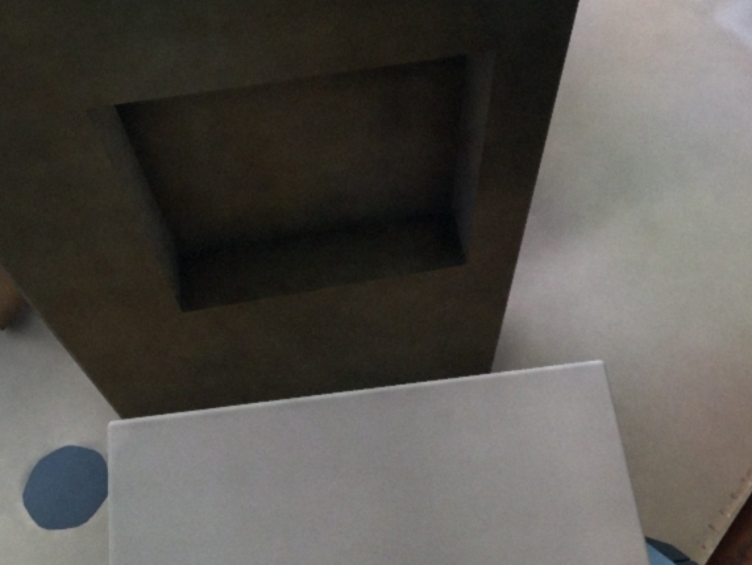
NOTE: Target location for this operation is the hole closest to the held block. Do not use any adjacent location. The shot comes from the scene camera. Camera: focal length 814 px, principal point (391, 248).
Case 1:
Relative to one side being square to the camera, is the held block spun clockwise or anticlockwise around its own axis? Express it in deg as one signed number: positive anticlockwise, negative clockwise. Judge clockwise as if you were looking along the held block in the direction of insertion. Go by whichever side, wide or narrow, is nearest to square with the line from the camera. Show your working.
Across its leading end, its midline runs from (161, 451) to (547, 401)
Square to the camera, that would run from (163, 452) to (548, 400)
So it's rolled about 2° clockwise
So: -2

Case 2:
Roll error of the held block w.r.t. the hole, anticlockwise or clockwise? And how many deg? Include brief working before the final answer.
Across its leading end, its midline runs from (161, 451) to (547, 401)
Matched to the hole, that would run from (162, 452) to (548, 400)
So it's rolled about 2° clockwise
So: 2 degrees clockwise

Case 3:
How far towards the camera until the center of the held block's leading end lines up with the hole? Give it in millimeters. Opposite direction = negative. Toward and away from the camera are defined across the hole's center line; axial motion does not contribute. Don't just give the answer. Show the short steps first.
Leading end at (358, 425), hole at (314, 202)
Gap along the axis ≈ 40.7 mm
Pushed straight in, it lands at (320, 209)
Its miss has a component of 8.2 px further from the camera
Scale that way ≈ 3.31 px/mm
Offset = 8.2 / 3.31 = 2.5 mm
So: 2.5

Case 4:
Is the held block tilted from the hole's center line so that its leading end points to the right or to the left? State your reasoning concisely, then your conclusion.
Leading end at (358, 425)
10 mm back along its center line: (367, 494)
If it were straight, that would be at (370, 491)
The difference has a component of 3.8 px to the left
At about 6.86 px/mm, that's 3.8 / 6.86 = 0.6 mm
Its back end leans asin(0.6 / 10) = 3° that way, so its leading end points to the right
So: right

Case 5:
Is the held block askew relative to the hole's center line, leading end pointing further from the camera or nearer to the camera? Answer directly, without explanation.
nearer

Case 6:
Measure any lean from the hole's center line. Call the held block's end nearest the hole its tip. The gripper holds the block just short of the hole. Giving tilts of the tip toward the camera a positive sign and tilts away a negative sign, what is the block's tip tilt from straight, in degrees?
+12°

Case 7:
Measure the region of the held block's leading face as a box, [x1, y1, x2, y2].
[105, 358, 605, 470]

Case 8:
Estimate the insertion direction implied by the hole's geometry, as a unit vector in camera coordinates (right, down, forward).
[-0.19, -0.83, 0.53]

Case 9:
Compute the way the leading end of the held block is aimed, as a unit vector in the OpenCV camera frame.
[-0.13, -0.93, 0.34]

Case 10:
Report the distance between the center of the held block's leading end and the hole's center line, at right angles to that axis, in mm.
2.6
